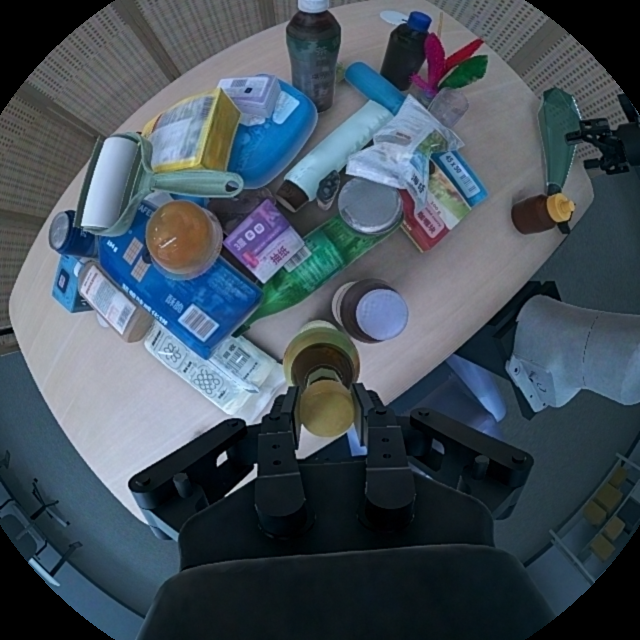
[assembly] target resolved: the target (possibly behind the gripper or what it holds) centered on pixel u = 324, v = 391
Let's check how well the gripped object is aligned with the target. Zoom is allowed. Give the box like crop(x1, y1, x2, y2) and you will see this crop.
crop(280, 340, 380, 440)
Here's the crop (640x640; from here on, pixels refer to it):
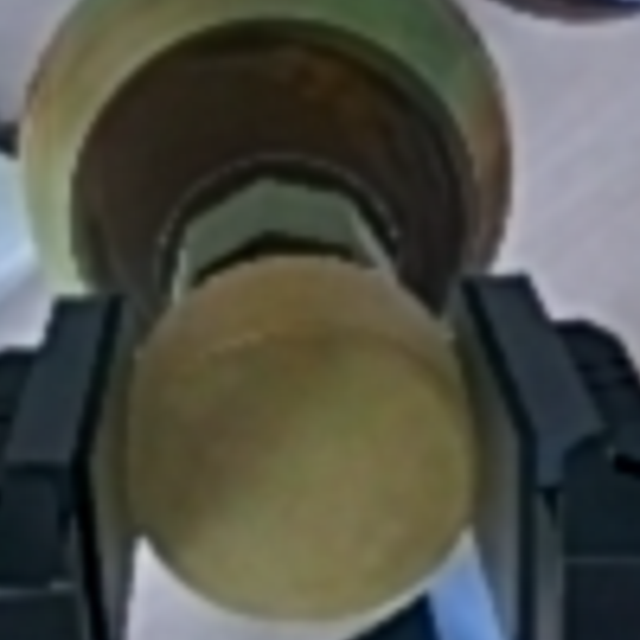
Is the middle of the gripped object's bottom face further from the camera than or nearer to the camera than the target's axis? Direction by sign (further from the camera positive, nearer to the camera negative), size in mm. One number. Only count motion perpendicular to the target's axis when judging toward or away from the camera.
-1.9
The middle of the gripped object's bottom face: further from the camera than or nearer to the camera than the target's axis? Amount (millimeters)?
1.9 mm nearer
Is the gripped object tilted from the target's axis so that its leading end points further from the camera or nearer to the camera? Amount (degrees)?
3° nearer
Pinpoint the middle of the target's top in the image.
[285, 327]
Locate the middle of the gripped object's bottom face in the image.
[295, 401]
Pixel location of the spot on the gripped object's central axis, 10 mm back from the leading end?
[300, 453]
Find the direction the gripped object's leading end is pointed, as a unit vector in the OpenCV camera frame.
[-0.02, -0.16, 0.99]
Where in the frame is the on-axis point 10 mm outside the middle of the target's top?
[288, 364]
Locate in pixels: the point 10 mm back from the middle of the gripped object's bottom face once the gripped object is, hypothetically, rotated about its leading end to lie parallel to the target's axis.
[300, 448]
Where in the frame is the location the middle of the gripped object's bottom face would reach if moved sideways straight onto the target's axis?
[294, 420]
